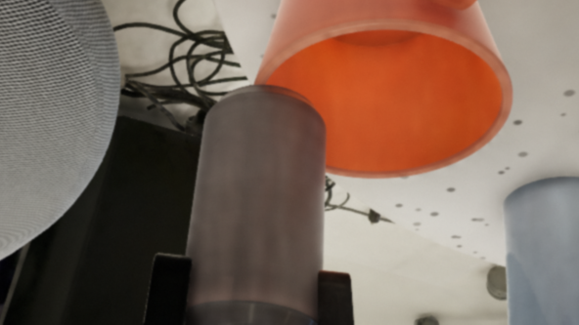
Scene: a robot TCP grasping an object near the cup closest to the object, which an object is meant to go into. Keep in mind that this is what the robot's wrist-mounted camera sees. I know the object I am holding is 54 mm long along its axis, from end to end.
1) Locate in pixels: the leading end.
[266, 116]
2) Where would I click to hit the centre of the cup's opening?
[378, 113]
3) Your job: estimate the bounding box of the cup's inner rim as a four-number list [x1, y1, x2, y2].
[260, 32, 501, 175]
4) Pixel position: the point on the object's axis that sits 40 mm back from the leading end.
[253, 277]
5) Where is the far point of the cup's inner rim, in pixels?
[370, 175]
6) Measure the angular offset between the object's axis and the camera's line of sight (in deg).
54°
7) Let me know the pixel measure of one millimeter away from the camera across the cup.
2.7
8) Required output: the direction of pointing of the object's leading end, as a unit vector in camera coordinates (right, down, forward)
[0.06, -0.83, 0.55]
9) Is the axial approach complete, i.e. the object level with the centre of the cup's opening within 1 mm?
Yes
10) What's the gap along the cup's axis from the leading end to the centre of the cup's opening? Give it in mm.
0.1 mm
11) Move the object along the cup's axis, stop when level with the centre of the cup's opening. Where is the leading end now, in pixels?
[266, 116]
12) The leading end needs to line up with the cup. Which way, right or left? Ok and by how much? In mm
Right, 25.6 mm
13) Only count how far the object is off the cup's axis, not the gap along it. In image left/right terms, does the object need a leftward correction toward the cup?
No
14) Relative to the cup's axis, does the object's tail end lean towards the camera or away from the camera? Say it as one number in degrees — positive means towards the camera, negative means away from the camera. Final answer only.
0
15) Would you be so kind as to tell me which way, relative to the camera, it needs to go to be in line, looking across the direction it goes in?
Toward the camera
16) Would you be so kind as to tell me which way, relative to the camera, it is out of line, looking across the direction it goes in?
Away from the camera
